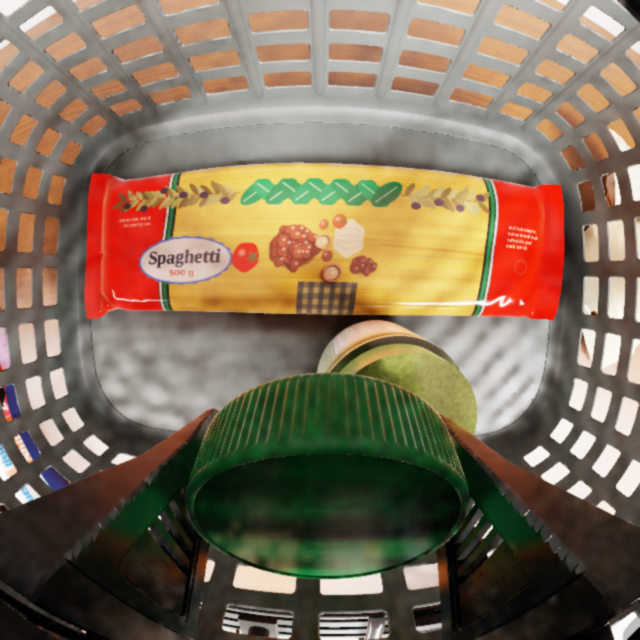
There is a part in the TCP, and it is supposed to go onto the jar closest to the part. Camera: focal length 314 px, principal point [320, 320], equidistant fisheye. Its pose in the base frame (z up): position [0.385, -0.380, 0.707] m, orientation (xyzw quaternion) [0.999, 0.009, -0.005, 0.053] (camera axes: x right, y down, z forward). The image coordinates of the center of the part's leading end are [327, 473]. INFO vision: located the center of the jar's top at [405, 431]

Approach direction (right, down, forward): [0.01, -0.11, 0.99]
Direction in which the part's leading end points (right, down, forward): [0.02, -0.42, 0.91]
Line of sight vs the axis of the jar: 30°
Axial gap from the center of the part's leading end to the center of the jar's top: 29.9 mm
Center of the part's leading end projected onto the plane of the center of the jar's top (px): [326, 426]
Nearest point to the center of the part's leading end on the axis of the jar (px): [429, 476]
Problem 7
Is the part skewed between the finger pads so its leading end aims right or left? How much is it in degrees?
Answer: 1° left
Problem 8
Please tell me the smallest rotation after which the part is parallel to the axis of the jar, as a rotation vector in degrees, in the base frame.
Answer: [-19, 0, 0]
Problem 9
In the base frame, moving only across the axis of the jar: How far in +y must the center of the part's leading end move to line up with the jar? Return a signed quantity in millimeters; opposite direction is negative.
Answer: -2.4
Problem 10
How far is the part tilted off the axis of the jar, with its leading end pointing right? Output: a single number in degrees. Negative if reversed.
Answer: +6
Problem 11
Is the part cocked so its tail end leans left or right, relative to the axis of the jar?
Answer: Left
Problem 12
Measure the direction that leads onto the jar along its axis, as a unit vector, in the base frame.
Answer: [0.00, 0.00, -1.00]
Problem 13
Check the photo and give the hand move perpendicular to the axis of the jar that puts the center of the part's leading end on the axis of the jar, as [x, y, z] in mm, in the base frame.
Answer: [28.9, -2.4, 0.0]
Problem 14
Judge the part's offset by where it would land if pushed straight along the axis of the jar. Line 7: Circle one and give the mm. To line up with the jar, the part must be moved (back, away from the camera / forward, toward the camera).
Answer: Back, away from the camera, 11.3 mm
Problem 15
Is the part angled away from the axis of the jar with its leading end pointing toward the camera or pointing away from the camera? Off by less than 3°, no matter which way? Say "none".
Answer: Toward
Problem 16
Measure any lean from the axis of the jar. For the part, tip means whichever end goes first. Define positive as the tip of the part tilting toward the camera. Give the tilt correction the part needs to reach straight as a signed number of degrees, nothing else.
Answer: -18
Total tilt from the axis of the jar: 19°
